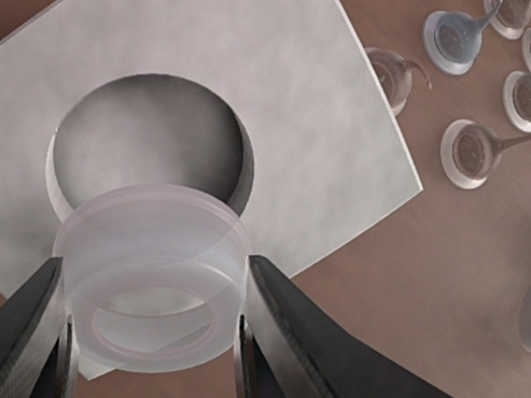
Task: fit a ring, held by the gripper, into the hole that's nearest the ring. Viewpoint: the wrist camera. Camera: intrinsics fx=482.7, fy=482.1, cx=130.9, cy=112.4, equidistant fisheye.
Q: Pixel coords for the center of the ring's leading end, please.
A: (152, 260)
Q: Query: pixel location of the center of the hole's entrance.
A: (151, 177)
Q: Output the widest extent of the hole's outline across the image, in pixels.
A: 209
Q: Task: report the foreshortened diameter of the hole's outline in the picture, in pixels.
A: 191
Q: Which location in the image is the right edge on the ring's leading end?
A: (250, 252)
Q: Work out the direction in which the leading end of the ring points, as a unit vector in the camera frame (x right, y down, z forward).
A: [0.01, -0.48, 0.88]
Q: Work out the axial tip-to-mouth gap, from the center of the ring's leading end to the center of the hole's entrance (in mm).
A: 6
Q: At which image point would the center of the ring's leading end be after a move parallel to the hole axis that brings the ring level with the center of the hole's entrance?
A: (151, 247)
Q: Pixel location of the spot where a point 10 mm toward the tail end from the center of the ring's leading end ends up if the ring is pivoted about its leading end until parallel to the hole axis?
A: (154, 286)
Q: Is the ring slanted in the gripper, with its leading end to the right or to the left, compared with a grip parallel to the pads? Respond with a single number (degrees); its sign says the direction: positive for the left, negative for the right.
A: 0
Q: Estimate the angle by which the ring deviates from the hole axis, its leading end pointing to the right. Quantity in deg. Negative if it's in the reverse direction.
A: 2
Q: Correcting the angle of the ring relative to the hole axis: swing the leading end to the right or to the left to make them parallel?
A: Left
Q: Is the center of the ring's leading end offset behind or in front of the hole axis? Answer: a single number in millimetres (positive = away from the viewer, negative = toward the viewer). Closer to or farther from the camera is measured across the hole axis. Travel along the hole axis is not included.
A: 18
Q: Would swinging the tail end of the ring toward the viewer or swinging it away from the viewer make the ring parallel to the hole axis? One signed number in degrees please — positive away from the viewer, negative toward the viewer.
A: -13
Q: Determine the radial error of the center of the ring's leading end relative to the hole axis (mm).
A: 18
